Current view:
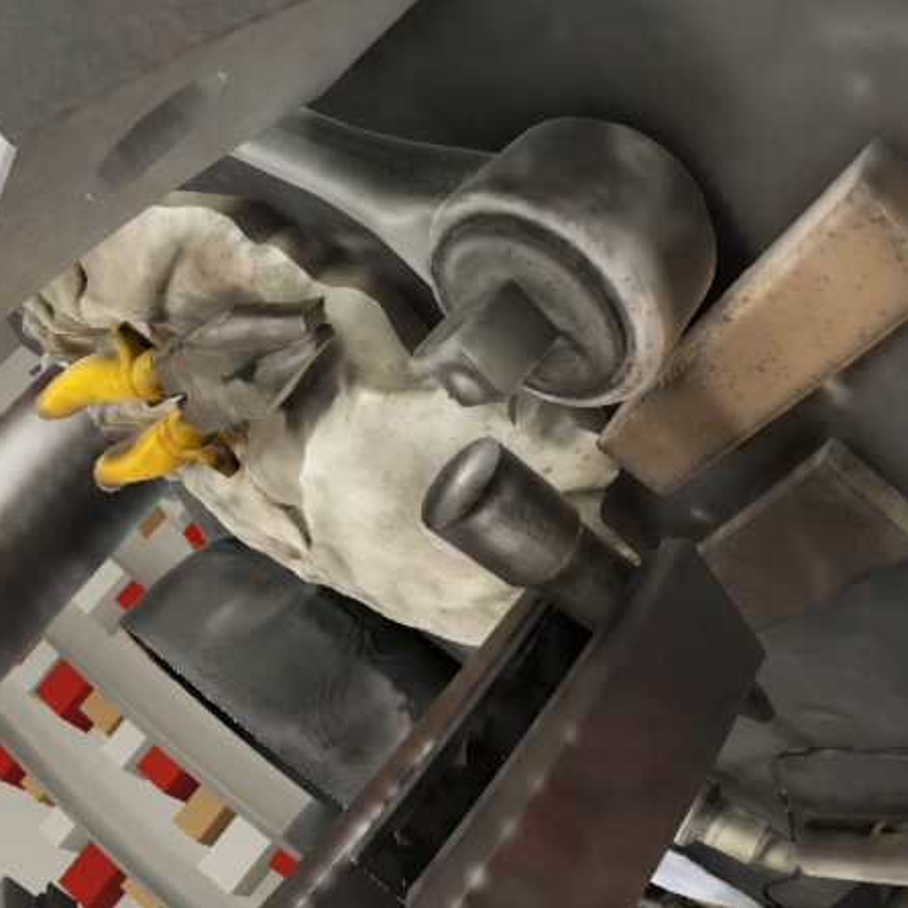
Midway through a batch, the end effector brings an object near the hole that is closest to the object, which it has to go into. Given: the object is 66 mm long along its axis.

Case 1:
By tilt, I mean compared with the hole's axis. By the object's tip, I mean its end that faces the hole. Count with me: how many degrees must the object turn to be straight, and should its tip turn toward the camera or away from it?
3 degrees, away from the camera.
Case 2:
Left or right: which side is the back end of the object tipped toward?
Right
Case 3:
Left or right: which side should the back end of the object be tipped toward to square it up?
Left
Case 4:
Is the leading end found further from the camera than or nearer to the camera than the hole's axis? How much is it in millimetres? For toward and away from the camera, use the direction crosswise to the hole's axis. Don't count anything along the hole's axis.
further, 4 mm
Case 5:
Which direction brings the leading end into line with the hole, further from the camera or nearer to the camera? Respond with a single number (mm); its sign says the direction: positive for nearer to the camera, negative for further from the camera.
4
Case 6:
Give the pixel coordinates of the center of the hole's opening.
[156, 137]
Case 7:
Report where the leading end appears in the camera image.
[458, 481]
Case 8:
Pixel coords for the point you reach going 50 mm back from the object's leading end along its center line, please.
[709, 670]
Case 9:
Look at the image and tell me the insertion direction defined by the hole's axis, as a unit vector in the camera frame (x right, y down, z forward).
[-0.63, -0.71, -0.31]
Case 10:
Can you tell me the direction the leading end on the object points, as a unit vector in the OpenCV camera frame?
[-0.74, -0.57, -0.35]
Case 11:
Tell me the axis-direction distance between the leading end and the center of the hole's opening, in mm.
50 mm
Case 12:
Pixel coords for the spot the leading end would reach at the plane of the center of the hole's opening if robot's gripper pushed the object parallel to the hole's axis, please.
[158, 145]
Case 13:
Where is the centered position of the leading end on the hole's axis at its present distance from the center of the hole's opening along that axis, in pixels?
[468, 488]
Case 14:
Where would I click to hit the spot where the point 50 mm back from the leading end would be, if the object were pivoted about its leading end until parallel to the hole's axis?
[674, 721]
